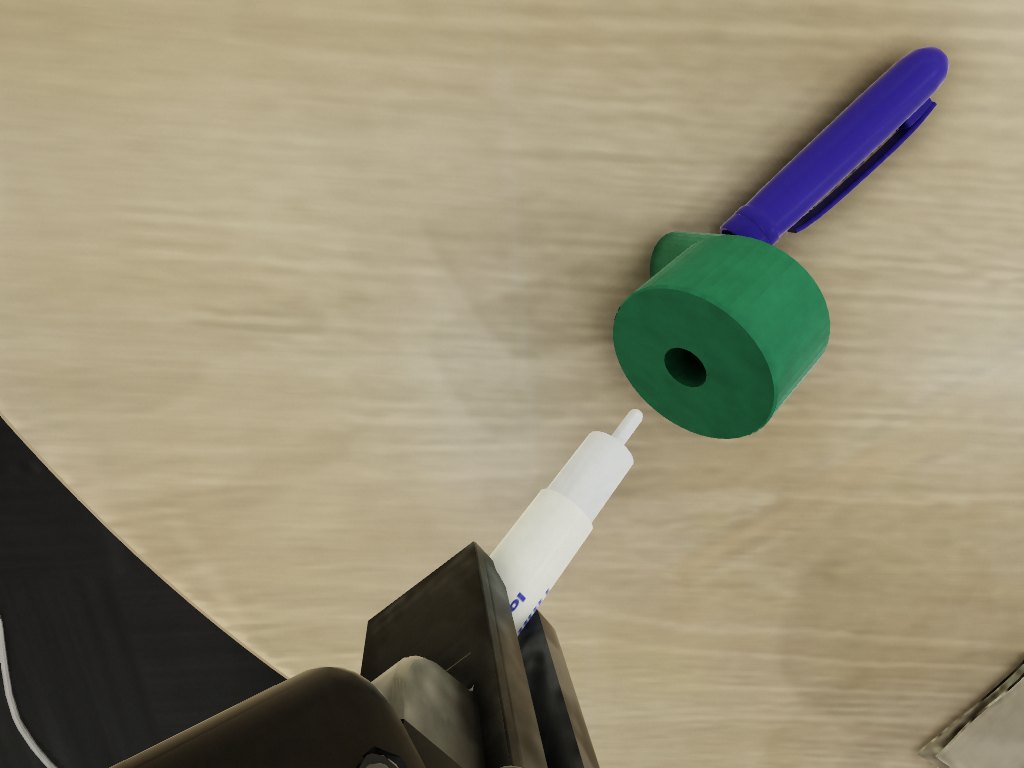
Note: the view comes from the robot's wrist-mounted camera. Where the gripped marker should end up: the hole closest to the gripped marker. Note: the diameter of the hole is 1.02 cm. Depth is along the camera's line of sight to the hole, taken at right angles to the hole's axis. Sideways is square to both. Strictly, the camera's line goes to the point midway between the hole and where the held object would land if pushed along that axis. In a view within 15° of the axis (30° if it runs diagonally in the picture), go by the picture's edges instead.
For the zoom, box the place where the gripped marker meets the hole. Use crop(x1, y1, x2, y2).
crop(460, 250, 800, 590)
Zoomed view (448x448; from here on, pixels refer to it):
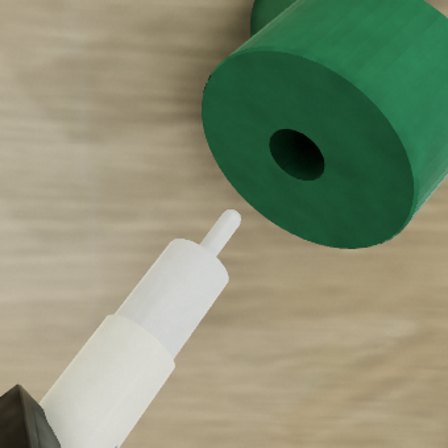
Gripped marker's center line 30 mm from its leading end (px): [117, 372]
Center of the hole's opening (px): [296, 155]
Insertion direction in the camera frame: [0.70, -0.57, 0.43]
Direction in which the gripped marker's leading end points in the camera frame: [0.61, -0.66, 0.43]
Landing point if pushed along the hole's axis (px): [307, 142]
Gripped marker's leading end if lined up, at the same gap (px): [226, 223]

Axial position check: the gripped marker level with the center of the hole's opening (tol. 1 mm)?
No
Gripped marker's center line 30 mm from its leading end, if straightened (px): [96, 349]

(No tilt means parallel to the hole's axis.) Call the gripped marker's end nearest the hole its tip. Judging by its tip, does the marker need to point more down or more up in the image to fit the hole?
down

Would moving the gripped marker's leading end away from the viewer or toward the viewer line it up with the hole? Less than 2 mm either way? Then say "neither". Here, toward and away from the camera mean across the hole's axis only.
Away

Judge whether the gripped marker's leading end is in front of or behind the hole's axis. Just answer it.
In front
